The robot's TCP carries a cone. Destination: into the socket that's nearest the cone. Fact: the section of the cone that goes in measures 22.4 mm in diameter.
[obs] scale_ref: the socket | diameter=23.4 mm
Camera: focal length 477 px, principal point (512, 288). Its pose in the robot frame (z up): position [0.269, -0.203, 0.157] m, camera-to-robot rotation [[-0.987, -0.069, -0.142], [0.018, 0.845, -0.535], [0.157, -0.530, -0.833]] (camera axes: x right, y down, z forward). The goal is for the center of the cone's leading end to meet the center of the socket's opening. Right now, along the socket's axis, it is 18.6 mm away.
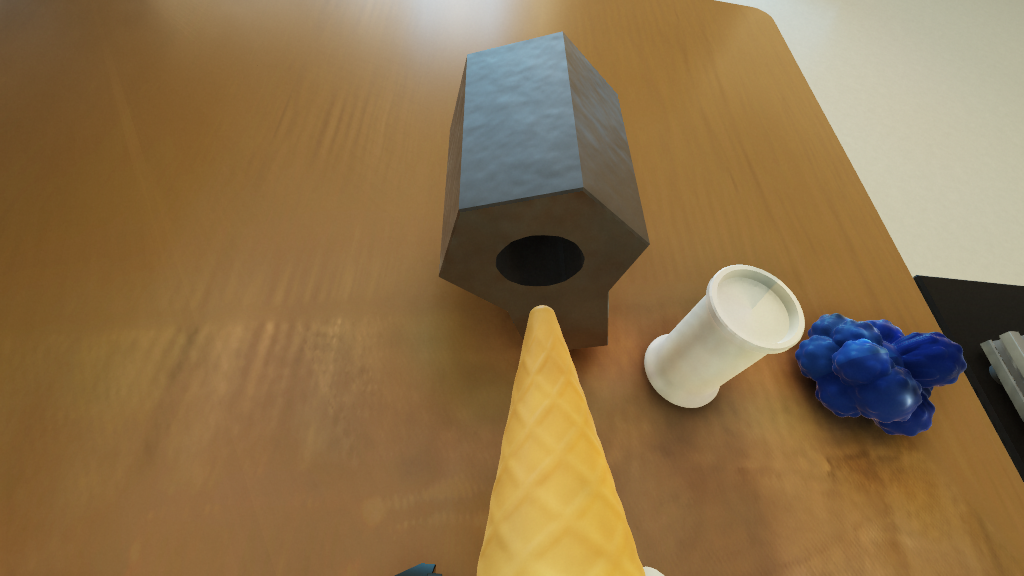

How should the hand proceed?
Swing the cone's tail end 4° toward the camera, pivoting on its leading end. Shift the cone 8.9 mm away from the camera. Then slide it straight in.
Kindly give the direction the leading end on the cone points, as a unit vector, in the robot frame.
[0.02, -1.00, 0.06]
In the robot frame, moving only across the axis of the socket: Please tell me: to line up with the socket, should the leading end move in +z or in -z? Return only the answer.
-z
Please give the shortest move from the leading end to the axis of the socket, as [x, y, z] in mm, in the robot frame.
[-2.4, 0.0, -8.6]
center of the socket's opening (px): (539, 262)
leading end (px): (541, 307)
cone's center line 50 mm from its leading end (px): (558, 561)
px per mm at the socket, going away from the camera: 2.2
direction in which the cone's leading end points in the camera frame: [-0.03, -0.88, 0.48]
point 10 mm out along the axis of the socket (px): (541, 295)
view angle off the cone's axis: 64°
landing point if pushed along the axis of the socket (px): (537, 241)
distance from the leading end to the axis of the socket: 8.9 mm
